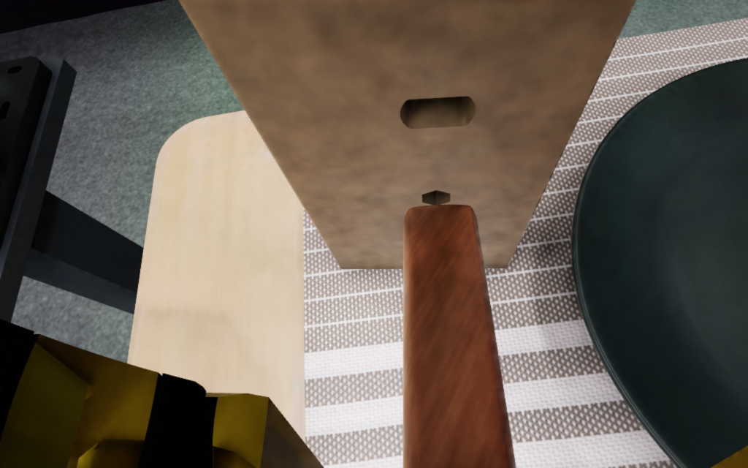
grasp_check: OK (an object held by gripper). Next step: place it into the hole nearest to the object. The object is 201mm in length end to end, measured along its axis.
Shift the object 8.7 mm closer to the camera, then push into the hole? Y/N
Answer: No. Swing the object's rear end 27° farther from the camera, pivoting on its leading end. Then make that move, and push it straight in.
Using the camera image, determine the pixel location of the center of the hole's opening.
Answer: [437, 113]
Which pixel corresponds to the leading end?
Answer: [439, 216]
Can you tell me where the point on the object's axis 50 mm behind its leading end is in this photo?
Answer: [455, 428]
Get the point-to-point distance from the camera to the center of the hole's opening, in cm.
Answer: 10.5 cm
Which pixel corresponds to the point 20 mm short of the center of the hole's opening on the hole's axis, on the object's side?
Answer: [439, 187]
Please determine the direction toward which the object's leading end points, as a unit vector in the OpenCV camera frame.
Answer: [0.07, -0.63, 0.77]
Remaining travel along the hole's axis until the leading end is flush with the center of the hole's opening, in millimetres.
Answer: 22.8 mm
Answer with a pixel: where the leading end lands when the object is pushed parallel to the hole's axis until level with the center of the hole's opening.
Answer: [437, 136]
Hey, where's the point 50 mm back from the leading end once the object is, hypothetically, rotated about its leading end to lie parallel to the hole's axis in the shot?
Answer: [446, 459]
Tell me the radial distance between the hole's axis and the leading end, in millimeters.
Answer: 8.7 mm
